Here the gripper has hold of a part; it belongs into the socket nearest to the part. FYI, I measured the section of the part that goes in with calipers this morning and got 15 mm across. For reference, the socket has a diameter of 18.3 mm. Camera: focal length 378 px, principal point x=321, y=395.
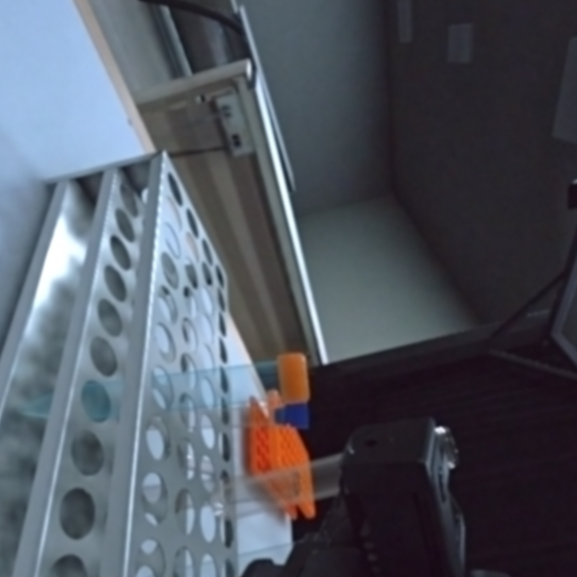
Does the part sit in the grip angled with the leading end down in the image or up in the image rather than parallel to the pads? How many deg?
0°
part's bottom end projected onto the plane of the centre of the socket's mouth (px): x=187, y=510
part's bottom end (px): x=212, y=505
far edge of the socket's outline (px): x=195, y=509
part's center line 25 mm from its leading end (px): x=268, y=491
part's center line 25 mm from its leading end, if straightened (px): x=270, y=494
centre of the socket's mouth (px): x=185, y=511
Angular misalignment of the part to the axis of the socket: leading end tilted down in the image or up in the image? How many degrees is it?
3° down
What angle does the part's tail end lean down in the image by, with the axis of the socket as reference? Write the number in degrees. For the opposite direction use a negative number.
-3
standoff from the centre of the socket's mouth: 10.7 mm
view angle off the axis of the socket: 64°
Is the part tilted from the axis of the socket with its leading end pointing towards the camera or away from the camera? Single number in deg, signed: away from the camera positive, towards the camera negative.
4
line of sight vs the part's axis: 63°
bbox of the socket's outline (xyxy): [174, 488, 195, 534]
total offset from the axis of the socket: 1.7 mm
